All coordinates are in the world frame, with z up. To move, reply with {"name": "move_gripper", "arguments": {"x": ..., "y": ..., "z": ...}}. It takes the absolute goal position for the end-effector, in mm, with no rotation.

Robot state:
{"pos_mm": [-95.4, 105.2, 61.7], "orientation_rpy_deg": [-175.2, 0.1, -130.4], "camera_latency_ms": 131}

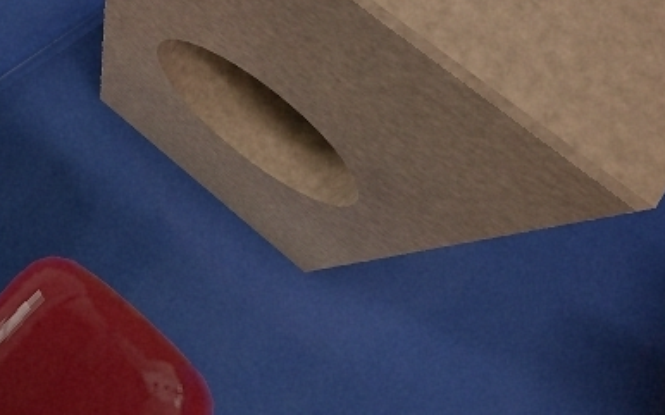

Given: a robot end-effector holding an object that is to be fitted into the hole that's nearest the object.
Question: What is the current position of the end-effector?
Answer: [-95.4, 105.2, 61.7]
